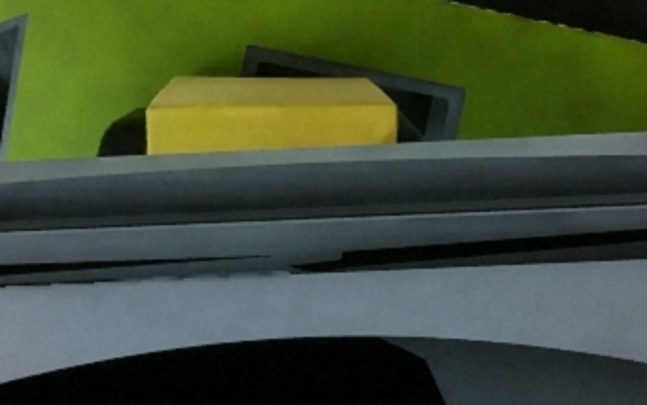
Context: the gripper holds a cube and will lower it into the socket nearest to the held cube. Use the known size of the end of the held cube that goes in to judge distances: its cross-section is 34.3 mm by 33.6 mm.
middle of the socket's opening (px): (335, 174)
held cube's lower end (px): (272, 171)
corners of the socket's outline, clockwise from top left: (258, 59), (454, 100), (409, 283), (219, 245)
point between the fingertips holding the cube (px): (270, 154)
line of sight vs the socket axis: 14.6°
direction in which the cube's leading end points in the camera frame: [-0.01, -0.16, 0.99]
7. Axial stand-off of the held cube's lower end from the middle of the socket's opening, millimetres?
Can't tell exactly when looking along the axis: probably 0 to 11 mm. A side view would help.
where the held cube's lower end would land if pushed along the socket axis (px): (272, 167)
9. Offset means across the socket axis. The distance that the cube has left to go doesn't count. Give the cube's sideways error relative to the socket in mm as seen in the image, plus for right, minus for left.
-11.0 mm
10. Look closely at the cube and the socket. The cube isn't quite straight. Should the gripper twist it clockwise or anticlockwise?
clockwise
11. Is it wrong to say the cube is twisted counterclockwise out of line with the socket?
No
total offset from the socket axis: 11.1 mm
